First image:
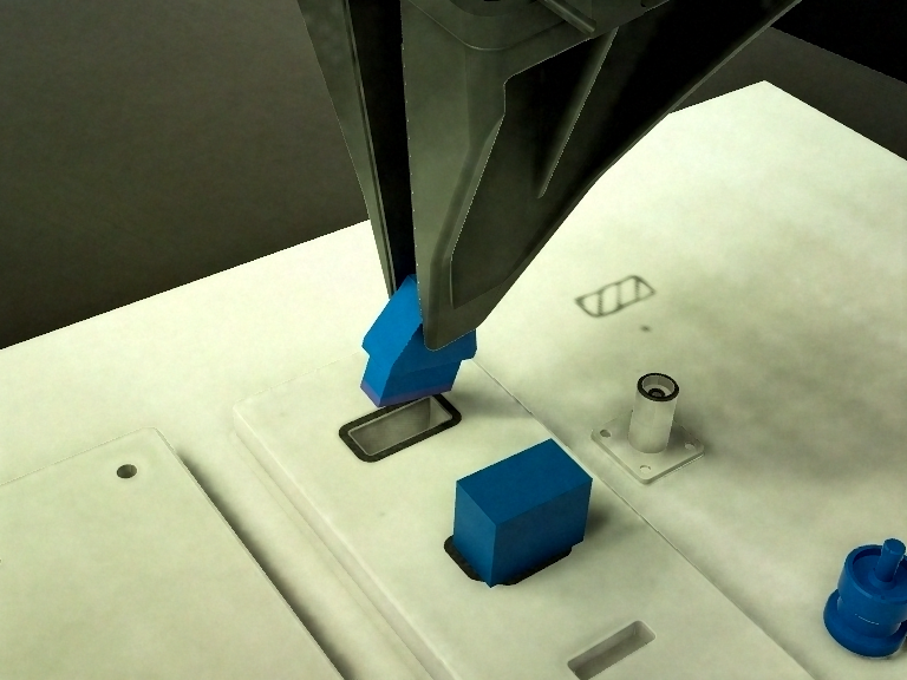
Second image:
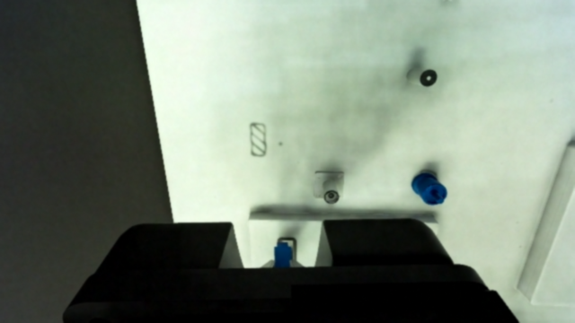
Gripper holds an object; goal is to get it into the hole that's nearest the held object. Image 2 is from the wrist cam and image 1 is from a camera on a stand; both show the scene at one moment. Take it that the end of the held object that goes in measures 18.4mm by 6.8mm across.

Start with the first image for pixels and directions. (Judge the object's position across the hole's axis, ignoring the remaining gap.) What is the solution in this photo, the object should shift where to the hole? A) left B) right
A

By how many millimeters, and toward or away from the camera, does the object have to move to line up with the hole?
4 mm toward the camera.

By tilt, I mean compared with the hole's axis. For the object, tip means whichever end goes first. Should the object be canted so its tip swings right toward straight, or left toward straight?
Right

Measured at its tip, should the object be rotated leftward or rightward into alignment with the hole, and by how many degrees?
Rightward, 13.7°

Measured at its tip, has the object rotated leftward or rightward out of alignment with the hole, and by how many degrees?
Leftward, 13.7°

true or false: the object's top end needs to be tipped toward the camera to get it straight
true

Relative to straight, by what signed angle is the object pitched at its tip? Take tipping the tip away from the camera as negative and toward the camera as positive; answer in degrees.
+4.0°

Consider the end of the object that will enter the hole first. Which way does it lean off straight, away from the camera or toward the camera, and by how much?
Toward the camera, 4.0°
